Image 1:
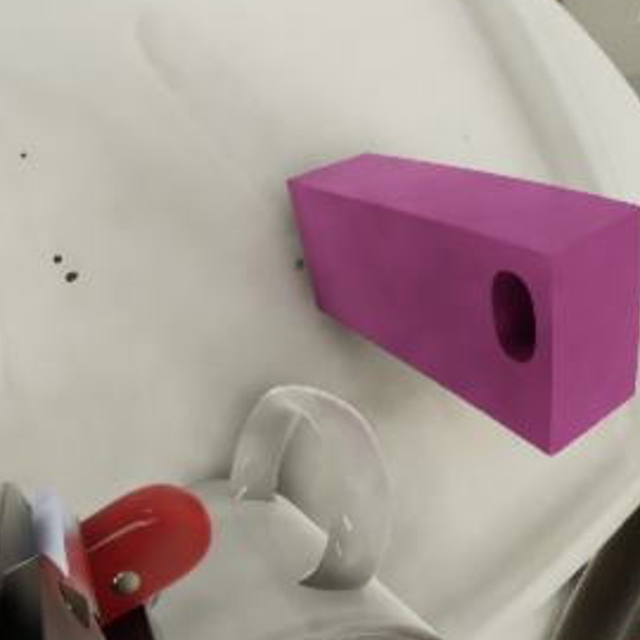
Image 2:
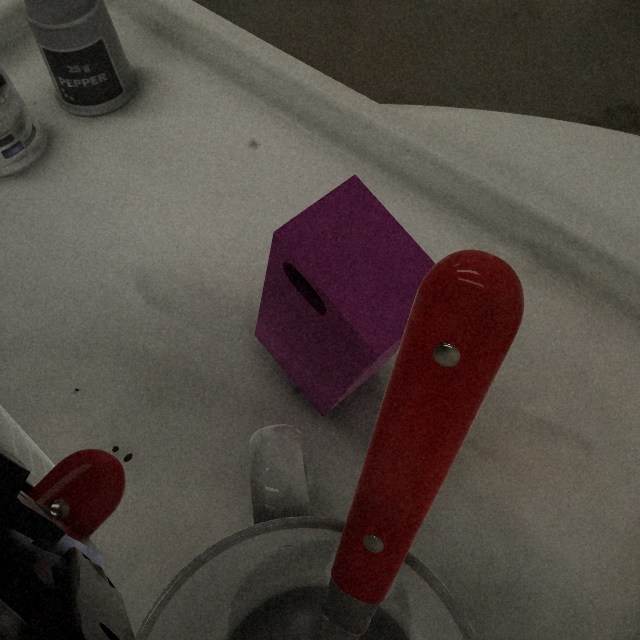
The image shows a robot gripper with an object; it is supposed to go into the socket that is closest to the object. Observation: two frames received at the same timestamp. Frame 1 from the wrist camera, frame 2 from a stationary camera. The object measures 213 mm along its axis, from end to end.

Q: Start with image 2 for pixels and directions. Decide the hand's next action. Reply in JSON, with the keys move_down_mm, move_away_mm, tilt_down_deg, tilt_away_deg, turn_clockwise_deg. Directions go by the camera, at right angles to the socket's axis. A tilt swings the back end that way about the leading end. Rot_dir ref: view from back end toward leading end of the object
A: {"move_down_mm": -5.5, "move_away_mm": 1.4, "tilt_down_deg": -8, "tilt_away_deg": 5, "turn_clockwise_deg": 0}
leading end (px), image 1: (204, 505)
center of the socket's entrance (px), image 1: (513, 317)
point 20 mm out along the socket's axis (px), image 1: (435, 359)
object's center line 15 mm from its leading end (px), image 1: (126, 555)
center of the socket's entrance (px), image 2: (304, 288)
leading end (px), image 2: (116, 457)
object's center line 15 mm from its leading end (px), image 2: (69, 504)
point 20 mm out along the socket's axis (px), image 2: (249, 330)
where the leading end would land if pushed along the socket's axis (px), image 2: (317, 303)
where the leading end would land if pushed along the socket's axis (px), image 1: (515, 344)
